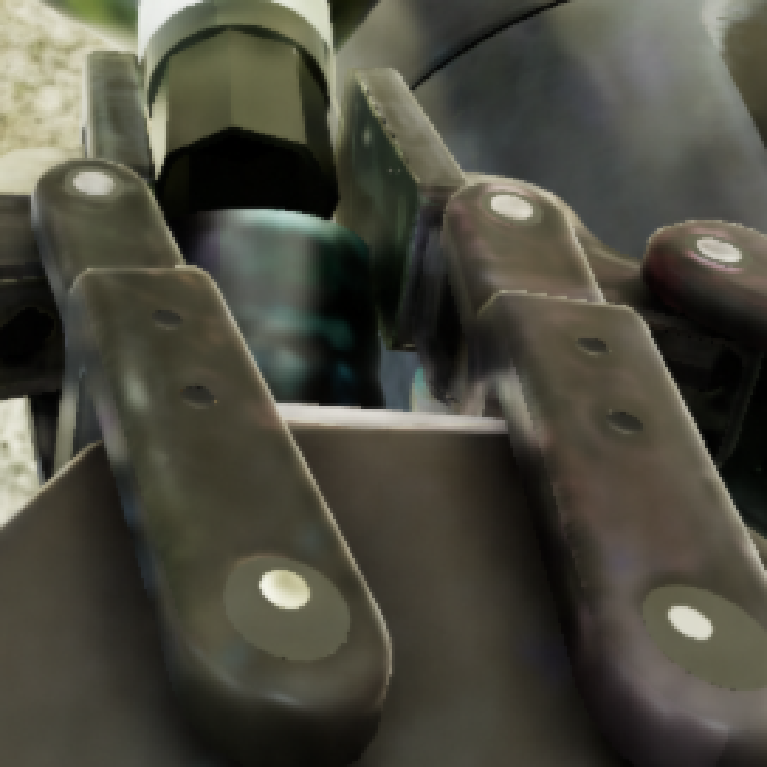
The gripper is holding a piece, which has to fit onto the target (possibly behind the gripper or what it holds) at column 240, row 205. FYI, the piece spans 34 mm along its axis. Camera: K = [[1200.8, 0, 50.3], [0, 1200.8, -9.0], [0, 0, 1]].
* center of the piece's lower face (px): (245, 260)
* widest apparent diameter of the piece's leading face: 247 px
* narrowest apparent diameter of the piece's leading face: 96 px
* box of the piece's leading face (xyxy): [123, 208, 370, 304]
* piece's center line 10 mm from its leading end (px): (249, 338)
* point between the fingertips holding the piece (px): (233, 118)
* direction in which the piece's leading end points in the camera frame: [0.05, -0.82, 0.57]
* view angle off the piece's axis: 67°
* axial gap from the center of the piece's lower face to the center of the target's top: 1.06 cm
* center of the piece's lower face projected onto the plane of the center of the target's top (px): (243, 207)
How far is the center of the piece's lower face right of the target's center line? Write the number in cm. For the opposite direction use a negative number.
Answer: +0.03
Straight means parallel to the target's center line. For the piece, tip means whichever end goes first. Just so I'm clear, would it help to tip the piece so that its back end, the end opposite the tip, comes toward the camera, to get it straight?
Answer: Yes
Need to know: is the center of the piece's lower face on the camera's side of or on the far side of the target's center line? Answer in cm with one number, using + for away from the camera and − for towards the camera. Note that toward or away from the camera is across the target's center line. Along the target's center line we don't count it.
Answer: +0.04
